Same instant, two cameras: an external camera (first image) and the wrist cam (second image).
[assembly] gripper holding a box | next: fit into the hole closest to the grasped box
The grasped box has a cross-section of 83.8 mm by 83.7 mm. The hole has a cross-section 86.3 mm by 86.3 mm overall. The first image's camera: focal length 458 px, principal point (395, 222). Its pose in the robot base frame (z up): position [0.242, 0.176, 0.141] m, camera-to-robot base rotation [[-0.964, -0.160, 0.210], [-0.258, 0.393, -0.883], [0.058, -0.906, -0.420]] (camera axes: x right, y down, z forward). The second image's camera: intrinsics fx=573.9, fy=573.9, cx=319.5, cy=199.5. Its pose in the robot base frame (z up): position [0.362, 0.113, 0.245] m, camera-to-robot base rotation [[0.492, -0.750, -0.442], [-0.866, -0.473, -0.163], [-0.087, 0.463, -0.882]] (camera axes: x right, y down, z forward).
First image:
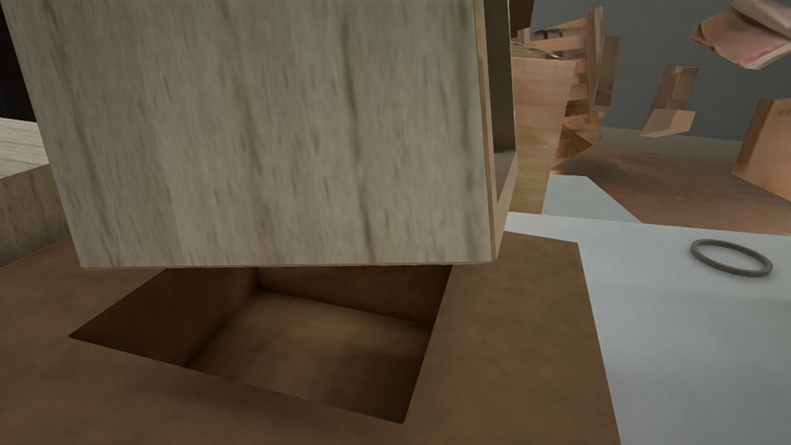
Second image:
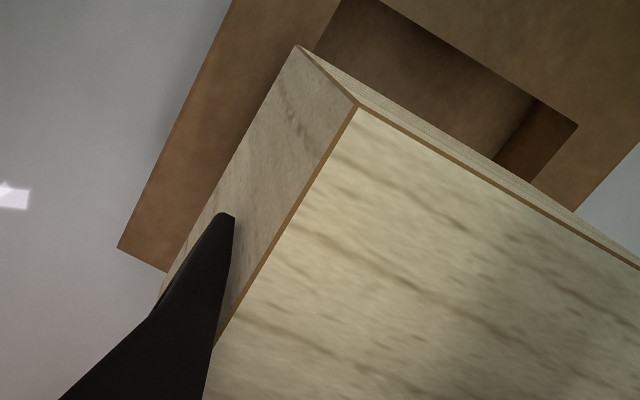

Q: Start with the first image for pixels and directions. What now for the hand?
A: Tilt the box's back end 8° to the right and 12° nearer to the camera, pivoting on its leading end. Move the box 12 mm to the left and 14 mm further from the camera. Then guide it straight in.
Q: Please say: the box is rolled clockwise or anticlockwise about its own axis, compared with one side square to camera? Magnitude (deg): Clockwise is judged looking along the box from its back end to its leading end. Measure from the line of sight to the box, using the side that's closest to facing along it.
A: 24° clockwise
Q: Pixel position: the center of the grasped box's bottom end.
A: (346, 210)
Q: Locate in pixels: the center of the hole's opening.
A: (302, 281)
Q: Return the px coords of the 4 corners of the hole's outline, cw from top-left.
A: (66, 336), (252, 208), (459, 244), (403, 424)
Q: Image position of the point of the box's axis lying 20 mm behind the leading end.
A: (334, 133)
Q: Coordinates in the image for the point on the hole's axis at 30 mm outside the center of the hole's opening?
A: (299, 191)
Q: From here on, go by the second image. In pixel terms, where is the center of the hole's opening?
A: (393, 164)
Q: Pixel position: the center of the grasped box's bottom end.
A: (345, 234)
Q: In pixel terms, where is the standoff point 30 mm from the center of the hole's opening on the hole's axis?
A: (396, 205)
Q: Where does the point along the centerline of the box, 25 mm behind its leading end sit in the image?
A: (361, 271)
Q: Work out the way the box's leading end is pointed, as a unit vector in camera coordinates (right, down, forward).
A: [-0.14, -0.35, 0.93]
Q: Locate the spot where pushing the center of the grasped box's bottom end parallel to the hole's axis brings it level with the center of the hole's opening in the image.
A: (349, 190)
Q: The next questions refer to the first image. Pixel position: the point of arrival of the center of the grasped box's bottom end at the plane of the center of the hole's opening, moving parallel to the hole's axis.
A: (344, 305)
